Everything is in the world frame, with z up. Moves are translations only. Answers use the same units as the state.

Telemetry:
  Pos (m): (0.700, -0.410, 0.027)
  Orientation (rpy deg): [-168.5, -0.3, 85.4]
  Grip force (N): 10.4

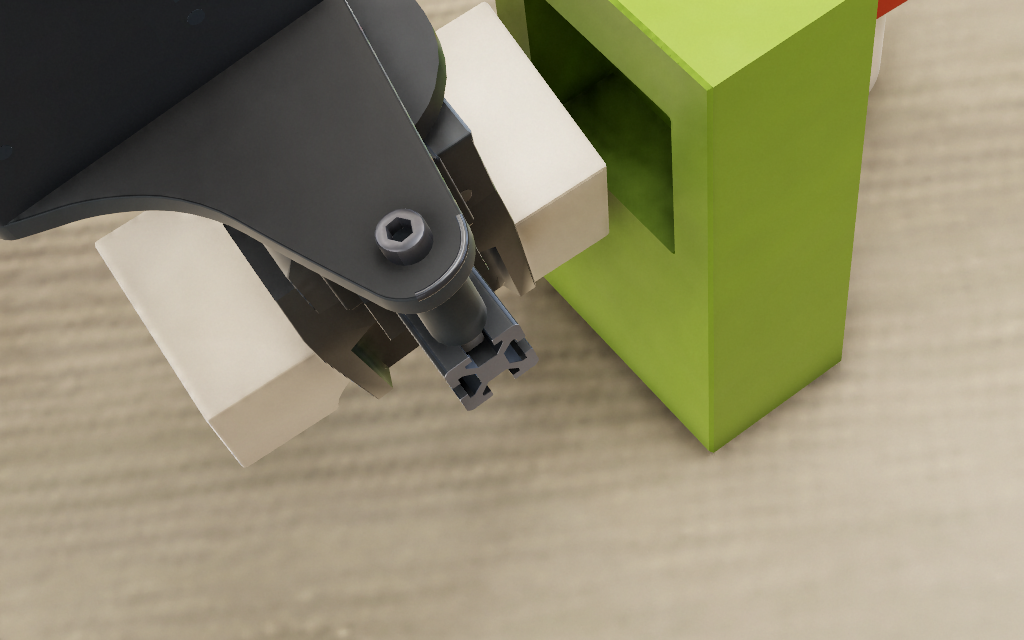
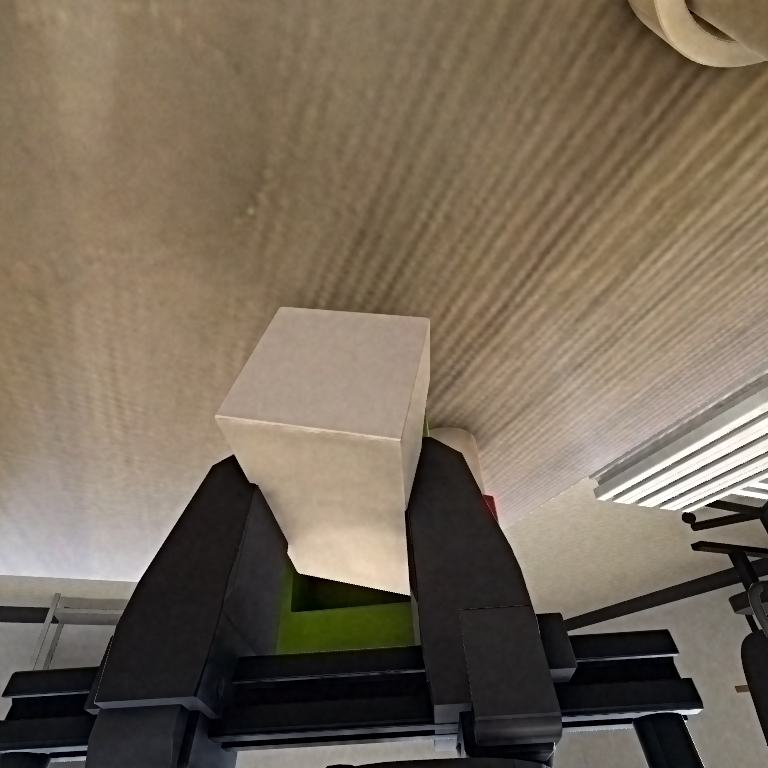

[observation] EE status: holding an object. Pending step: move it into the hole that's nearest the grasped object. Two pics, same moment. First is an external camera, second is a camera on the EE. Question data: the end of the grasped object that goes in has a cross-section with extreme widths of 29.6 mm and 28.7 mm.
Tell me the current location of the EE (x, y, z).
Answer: (0.700, -0.410, 0.027)

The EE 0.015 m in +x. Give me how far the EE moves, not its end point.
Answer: (0.015, 0.000, 0.000)
